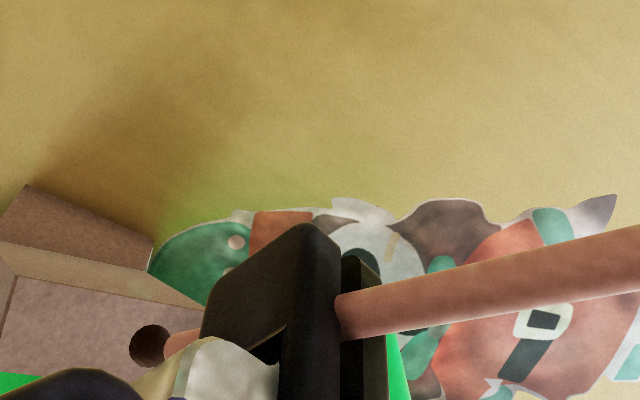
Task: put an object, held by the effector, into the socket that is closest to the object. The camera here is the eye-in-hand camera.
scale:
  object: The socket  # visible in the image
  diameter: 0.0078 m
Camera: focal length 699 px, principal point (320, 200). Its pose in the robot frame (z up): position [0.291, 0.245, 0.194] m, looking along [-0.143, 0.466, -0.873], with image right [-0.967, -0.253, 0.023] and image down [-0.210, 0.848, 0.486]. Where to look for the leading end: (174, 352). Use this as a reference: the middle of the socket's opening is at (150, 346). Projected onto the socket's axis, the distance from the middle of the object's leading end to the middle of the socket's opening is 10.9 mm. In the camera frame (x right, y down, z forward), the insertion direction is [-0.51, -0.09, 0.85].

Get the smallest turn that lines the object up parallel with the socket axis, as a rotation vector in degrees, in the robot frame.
[-21, 13, -3]
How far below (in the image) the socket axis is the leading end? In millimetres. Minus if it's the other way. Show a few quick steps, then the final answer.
Leading end at (174, 352), socket at (150, 346)
Gap along the axis ≈ 10.9 mm
Pushed straight in, it lands at (153, 335)
Its miss has a component of 10.0 px up in the image
Scale that way ≈ 5.41 px/mm
Offset = 10.0 / 5.41 = 1.8 mm
Answer: -1.8
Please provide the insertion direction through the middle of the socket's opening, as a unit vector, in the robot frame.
[0.39, 0.45, -0.80]
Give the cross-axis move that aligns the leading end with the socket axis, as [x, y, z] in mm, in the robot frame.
[0.1, 1.7, 1.0]
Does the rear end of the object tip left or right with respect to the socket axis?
Right
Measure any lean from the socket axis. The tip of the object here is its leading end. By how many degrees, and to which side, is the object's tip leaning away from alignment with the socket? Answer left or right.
15 degrees, left
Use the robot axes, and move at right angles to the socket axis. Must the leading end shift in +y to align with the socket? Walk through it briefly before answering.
Move right ≈ -0.6 mm, along [-0.89, -0.02, -0.45]
Move down in the image ≈ 1.8 mm, along [-0.22, 0.89, 0.39]
y: -0.6 × -0.02 + 1.8 × 0.89 = 1.6 mm
Answer: Yes
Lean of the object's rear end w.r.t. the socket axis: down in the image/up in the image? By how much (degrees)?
Up, 19°
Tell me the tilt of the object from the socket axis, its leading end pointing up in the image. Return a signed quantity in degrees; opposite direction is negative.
-19
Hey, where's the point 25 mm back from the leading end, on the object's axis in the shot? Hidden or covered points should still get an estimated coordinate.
(270, 332)
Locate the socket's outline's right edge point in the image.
(172, 342)
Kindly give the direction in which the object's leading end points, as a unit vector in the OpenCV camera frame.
[-0.69, 0.26, 0.67]
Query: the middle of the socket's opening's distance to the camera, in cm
13.2 cm
